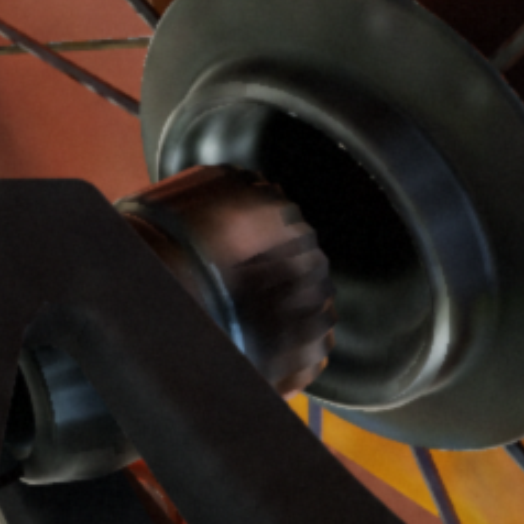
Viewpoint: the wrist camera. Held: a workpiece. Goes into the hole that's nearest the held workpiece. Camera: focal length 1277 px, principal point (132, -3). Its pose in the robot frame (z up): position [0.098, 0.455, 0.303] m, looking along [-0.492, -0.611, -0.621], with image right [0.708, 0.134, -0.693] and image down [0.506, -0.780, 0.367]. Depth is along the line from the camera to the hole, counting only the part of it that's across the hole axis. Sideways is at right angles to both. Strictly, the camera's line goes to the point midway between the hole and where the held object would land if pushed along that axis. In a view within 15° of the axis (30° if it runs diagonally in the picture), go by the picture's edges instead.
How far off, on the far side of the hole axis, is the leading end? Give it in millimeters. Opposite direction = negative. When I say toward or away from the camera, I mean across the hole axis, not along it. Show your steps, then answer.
Leading end at (263, 270), hole at (285, 253)
Gap along the axis ≈ 6.1 mm
Pushed straight in, it lands at (300, 240)
Its miss has a component of 19.6 px to the near side
Scale that way ≈ 5.97 px/mm
Offset = 19.6 / 5.97 = 3.3 mm
=> -3.3
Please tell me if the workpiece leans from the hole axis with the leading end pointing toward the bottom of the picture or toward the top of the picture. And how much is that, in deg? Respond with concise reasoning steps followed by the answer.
Leading end at (263, 270)
20 mm back along its center line: (99, 342)
If it were straight, that would be at (123, 381)
The difference has a component of 45.5 px toward the top of the picture
At about 11.29 px/mm, that's 45.5 / 11.29 = 4.0 mm
Its rear end leans asin(4.0 / 20) = 12° that way, so its leading end points toward the bottom of the picture
=> 12 degrees down
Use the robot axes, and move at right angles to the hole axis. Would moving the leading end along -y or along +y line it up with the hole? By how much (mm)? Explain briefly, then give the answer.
Move toward the bottom of the picture ≈ 0.0 mm, along [0.93, -0.38, 0.00]
Move to the far side ≈ 3.3 mm, along [-0.38, -0.93, 0.00]
y: 0.0 × -0.38 + 3.3 × -0.93 = -3.1 mm
=> 3.1 mm -y
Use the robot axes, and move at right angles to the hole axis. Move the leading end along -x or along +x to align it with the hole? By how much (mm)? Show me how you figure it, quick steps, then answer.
Move toward the bottom of the picture ≈ 0.0 mm, along [0.93, -0.38, 0.00]
Move to the far side ≈ 3.3 mm, along [-0.38, -0.93, 0.00]
x: 0.0 × 0.93 + 3.3 × -0.38 = -1.3 mm
=> 1.3 mm -x
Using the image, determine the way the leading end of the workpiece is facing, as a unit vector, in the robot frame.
[0.19, -0.07, -0.98]
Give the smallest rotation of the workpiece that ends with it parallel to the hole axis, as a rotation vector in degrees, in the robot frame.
[4, 11, 0]
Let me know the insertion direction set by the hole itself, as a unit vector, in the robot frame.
[0.00, 0.00, -1.00]
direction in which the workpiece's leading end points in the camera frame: [0.80, -0.21, 0.56]
